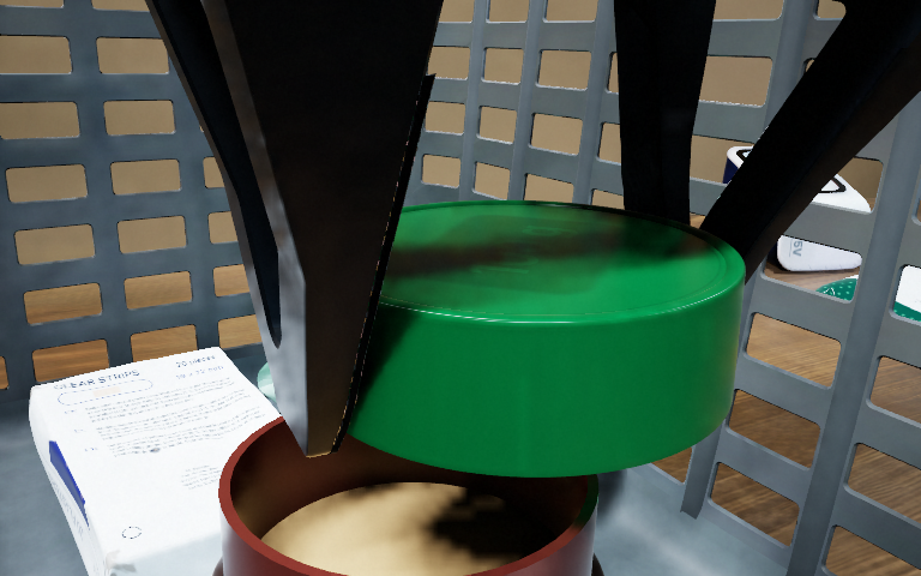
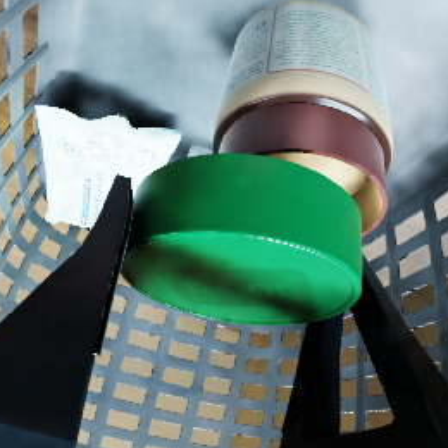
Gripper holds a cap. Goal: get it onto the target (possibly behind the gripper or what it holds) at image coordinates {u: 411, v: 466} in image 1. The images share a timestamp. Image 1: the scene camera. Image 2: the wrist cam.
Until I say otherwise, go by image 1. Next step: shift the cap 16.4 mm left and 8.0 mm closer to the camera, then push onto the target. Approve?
Yes. It's already straight, so go ahead.
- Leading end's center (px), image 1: (516, 365)
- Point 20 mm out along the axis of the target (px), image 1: (412, 349)
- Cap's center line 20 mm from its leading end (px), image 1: (520, 247)
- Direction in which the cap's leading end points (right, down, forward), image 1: [-0.01, 0.95, 0.32]
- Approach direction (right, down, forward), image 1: [-0.03, 0.96, 0.29]
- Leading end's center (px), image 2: (245, 226)
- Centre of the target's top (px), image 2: (298, 207)
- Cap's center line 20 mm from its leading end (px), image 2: (237, 290)
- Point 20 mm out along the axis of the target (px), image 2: (293, 262)
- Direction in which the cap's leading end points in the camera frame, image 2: [0.15, -0.82, 0.55]
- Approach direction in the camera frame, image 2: [0.19, -0.82, 0.55]
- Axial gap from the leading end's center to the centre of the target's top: 14.7 mm
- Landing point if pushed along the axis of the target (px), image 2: (252, 185)
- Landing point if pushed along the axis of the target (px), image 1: (512, 446)
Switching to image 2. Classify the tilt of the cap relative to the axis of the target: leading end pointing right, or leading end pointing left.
Left
